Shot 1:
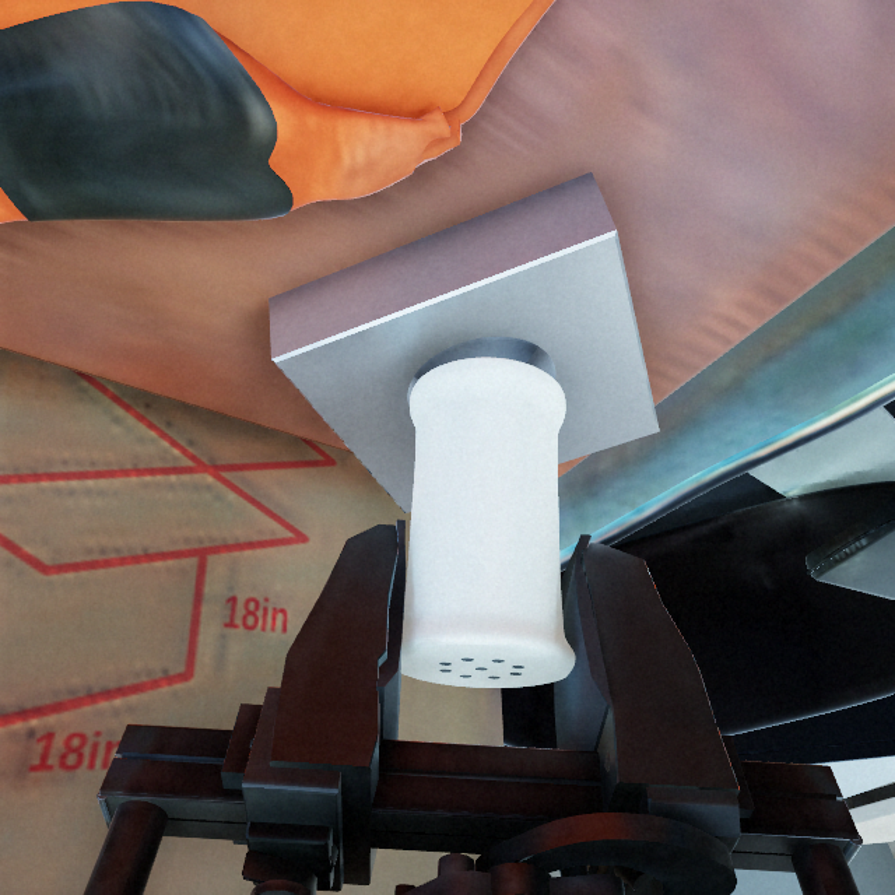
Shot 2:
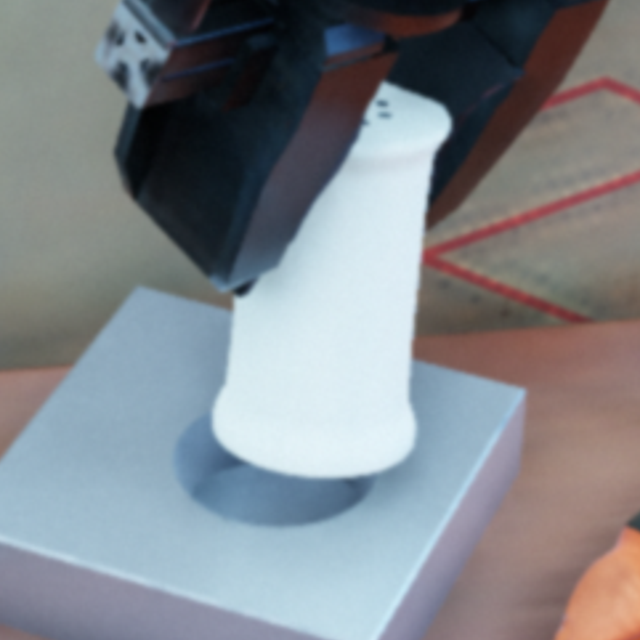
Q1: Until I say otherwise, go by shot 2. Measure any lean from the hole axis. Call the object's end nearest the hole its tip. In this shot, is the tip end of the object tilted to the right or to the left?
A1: It's tilted to the left.
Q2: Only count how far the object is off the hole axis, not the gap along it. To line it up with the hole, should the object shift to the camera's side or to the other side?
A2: the other side
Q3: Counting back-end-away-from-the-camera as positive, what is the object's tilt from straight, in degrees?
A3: 13 degrees
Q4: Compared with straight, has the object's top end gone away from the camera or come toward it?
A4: Away
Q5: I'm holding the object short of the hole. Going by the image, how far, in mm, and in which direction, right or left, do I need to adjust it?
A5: 5 mm, left
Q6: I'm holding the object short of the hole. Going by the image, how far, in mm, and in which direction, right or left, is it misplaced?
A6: 5 mm, right
